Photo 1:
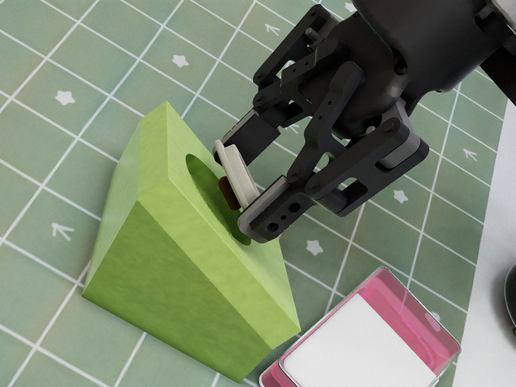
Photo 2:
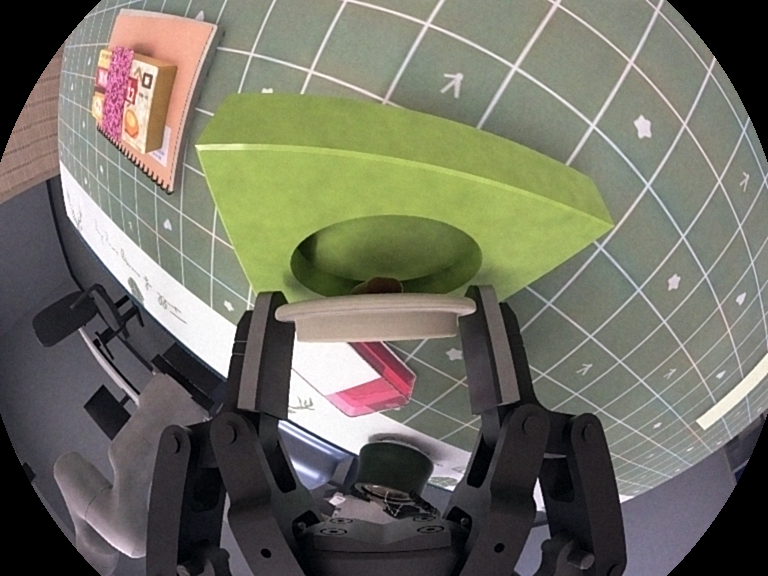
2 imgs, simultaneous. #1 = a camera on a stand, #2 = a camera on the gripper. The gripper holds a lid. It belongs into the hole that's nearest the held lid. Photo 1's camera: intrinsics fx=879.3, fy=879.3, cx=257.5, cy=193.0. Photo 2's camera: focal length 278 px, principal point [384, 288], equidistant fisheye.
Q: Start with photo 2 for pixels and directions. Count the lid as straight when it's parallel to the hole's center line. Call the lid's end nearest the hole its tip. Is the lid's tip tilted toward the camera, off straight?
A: Yes.

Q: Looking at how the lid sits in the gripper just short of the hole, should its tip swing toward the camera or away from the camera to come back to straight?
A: Its tip should swing 12° away from the camera.

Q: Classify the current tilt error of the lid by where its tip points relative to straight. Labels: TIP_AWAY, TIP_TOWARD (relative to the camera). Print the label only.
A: TIP_TOWARD

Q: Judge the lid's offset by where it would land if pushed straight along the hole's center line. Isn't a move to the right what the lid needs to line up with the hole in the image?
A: Yes

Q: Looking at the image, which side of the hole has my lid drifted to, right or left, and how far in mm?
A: Left, 4 mm

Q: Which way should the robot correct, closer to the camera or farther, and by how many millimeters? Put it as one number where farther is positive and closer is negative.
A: +3 mm

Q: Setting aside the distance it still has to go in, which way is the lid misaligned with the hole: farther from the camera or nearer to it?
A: Nearer

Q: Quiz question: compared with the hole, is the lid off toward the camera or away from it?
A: Toward it
